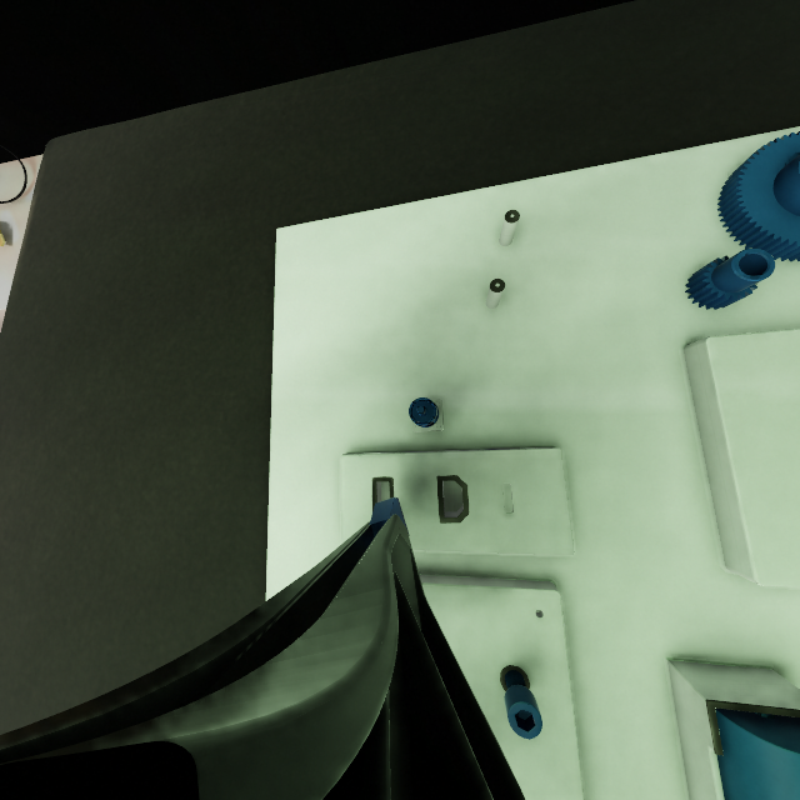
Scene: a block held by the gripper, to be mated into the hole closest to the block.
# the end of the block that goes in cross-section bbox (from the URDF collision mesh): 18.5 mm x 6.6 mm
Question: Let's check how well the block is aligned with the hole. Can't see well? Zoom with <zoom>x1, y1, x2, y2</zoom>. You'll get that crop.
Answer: <zoom>330, 440, 460, 570</zoom>
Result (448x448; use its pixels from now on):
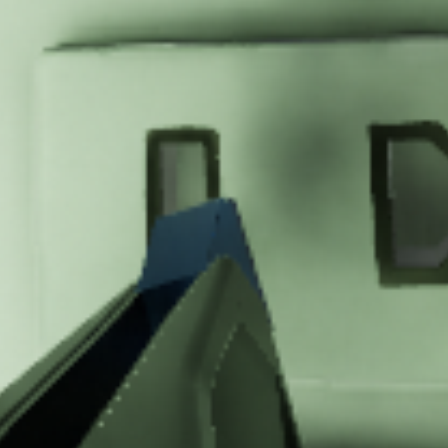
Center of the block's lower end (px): (232, 269)
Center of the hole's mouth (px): (183, 207)
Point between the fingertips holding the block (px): (193, 291)
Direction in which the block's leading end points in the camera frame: [0.22, 0.17, 0.96]
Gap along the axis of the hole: 11.8 mm
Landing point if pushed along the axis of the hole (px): (247, 247)
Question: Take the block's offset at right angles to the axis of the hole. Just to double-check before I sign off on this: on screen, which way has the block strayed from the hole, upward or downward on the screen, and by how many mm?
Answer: Downward, 5.5 mm
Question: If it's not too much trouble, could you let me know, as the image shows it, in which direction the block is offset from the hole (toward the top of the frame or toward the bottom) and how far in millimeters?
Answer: Toward the bottom of the frame, 5.5 mm
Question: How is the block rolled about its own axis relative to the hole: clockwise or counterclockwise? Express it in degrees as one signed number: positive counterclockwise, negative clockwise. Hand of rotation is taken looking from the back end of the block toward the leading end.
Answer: 17
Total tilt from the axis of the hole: 3°
